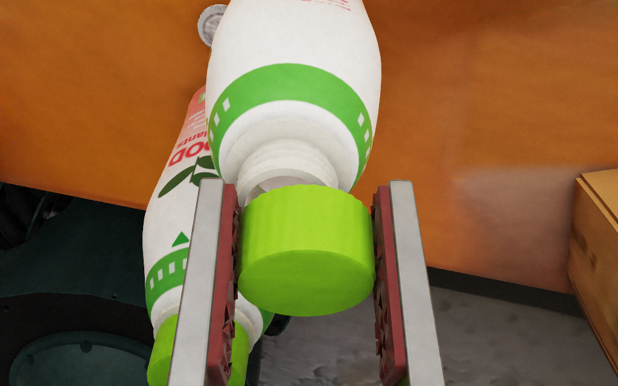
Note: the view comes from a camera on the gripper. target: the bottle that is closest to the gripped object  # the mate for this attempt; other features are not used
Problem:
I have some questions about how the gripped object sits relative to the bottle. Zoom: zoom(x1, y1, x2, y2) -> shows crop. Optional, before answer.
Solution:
zoom(170, 60, 450, 340)
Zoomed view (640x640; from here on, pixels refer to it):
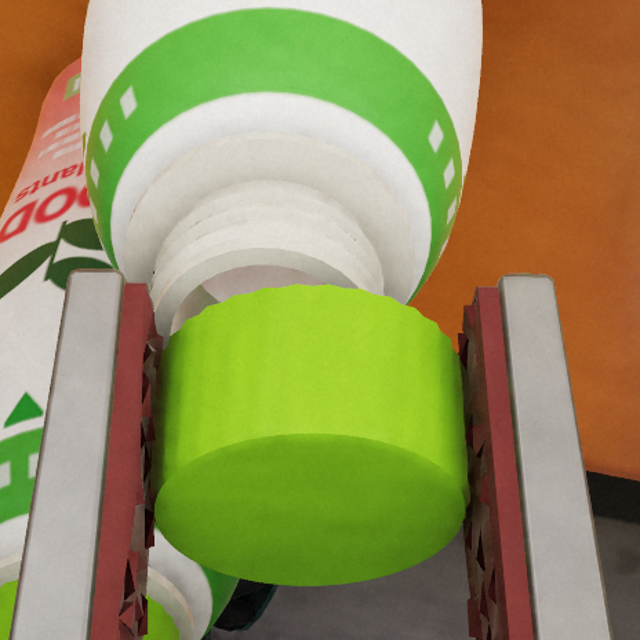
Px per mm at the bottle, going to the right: 9.2

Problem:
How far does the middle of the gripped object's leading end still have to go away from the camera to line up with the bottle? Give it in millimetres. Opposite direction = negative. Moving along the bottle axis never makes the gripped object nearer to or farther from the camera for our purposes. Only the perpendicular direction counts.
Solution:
0
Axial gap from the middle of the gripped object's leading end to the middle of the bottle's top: 6 mm
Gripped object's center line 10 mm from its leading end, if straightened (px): (308, 445)
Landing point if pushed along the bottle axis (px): (309, 343)
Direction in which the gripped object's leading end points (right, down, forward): [-0.01, -0.78, 0.63]
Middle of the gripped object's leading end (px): (309, 380)
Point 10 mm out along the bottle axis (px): (262, 403)
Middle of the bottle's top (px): (265, 343)

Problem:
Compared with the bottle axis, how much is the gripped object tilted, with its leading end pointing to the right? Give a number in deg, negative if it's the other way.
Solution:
-1

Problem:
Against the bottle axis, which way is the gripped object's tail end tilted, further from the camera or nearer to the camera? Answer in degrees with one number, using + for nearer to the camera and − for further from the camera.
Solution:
-16

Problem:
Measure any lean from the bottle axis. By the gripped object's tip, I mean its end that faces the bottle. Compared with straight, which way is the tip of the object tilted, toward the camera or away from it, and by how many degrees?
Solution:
Toward the camera, 16°
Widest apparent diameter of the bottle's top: 229 px
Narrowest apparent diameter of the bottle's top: 180 px
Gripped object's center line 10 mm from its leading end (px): (309, 463)
